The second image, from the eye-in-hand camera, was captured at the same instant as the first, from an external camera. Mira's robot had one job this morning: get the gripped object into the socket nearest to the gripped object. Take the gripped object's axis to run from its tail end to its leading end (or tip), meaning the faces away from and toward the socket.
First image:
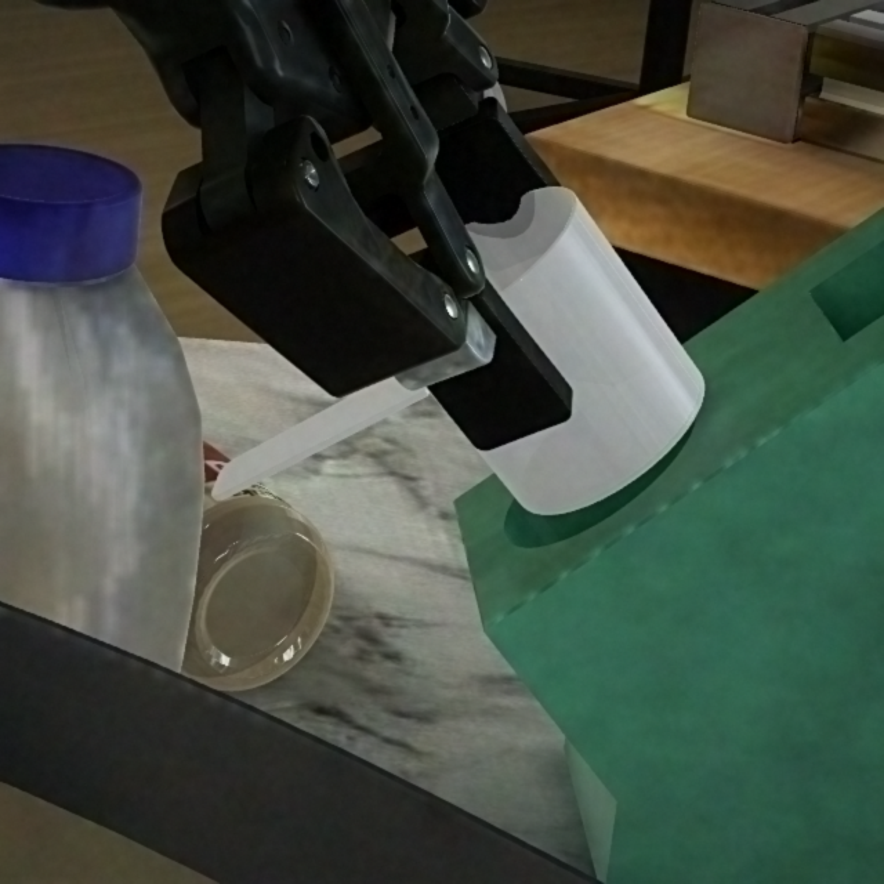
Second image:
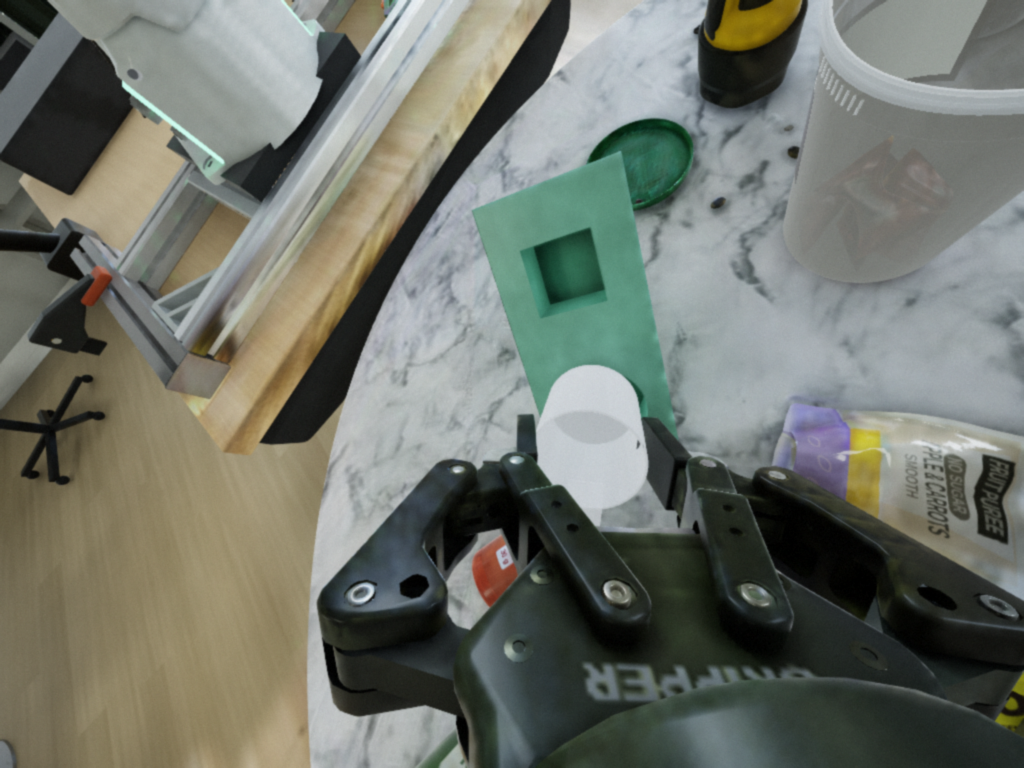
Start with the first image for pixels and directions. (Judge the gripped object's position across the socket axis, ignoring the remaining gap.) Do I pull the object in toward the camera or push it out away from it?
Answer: Pull it in toward the camera, 2.2 mm.
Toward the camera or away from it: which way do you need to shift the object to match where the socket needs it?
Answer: Toward
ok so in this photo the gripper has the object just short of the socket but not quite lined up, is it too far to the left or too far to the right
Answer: too far to the right
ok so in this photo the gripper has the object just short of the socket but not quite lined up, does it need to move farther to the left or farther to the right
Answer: farther to the left
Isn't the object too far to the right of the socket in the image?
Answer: Yes
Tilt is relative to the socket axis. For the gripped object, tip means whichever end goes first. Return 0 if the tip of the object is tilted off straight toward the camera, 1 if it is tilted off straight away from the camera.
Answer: 1
